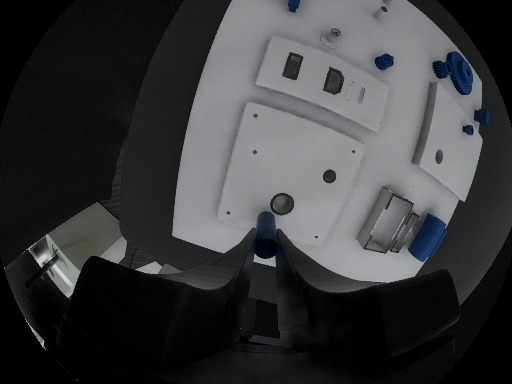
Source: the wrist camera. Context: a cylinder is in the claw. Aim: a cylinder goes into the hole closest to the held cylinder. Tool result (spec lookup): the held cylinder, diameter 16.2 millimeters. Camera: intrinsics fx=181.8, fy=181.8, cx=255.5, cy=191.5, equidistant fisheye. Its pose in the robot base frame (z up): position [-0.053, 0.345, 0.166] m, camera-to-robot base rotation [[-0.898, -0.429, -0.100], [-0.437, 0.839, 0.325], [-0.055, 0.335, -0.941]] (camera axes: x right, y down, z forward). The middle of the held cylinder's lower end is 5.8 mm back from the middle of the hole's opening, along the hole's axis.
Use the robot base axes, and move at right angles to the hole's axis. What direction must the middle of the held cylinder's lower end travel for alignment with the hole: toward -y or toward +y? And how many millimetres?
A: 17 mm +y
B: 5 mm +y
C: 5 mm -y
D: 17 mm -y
D
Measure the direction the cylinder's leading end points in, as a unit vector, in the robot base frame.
[-0.04, 0.08, -1.00]
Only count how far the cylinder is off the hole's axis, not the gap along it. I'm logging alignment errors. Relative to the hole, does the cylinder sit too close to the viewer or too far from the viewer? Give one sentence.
It sits too far from the viewer.
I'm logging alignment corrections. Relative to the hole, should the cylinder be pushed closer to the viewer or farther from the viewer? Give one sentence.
It should be pushed closer to the viewer.
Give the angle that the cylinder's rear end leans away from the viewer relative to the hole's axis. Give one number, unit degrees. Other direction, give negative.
-5
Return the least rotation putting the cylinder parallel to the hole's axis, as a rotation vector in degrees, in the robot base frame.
[-5, -2, 0]
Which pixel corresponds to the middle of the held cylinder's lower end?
(266, 219)
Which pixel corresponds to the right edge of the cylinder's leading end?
(275, 218)
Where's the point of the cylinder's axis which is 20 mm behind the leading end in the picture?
(266, 229)
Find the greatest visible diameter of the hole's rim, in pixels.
19 px
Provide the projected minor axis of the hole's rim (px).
17 px
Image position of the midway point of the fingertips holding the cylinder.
(265, 231)
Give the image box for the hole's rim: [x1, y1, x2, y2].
[272, 195, 291, 213]
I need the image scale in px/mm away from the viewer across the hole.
1.0
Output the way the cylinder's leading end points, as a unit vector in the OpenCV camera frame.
[0.06, -0.24, 0.97]
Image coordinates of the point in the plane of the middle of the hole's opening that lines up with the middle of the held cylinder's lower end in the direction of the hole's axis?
(266, 216)
